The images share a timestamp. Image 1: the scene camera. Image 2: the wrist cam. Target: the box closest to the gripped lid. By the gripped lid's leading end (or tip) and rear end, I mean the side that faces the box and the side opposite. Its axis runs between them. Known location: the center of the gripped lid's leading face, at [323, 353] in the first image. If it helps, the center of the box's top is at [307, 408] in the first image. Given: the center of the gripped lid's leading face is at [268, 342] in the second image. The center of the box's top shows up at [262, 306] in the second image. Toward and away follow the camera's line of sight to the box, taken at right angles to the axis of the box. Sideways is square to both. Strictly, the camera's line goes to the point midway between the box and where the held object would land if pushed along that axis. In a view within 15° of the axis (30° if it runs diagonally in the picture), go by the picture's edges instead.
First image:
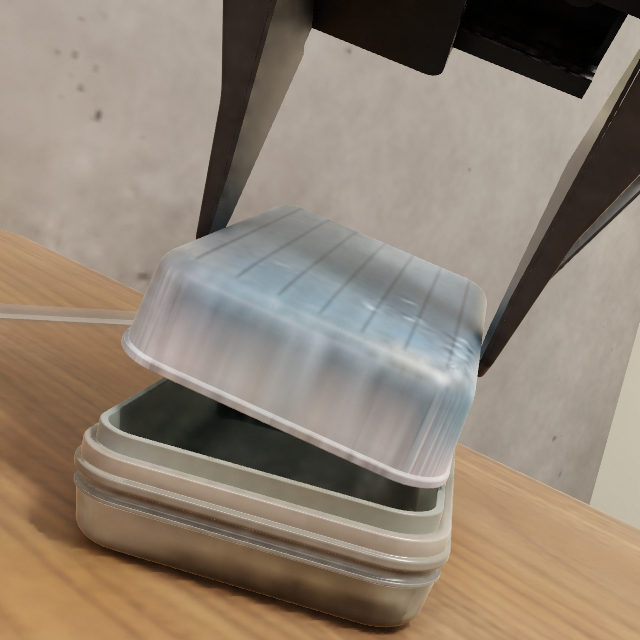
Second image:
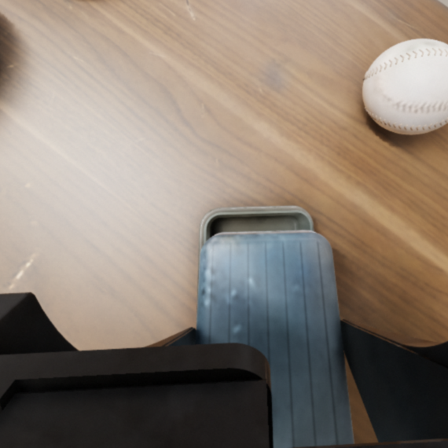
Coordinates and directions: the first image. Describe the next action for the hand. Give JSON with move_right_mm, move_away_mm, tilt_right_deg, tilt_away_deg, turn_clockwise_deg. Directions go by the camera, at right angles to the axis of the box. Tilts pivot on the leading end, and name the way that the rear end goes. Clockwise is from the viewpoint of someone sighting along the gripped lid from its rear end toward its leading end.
{"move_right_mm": -0.7, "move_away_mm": -14.6, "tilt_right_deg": -8, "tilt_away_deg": 7, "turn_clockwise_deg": -1}
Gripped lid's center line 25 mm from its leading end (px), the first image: [358, 269]
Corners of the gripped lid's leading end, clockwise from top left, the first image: [101, 349], [251, 261], [468, 356], [442, 504]
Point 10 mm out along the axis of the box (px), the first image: [316, 371]
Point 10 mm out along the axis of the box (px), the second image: [265, 311]
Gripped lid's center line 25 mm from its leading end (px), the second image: [269, 361]
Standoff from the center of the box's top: 12 mm
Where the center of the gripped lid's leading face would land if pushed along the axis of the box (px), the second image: [264, 333]
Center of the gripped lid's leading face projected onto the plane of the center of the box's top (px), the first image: [313, 395]
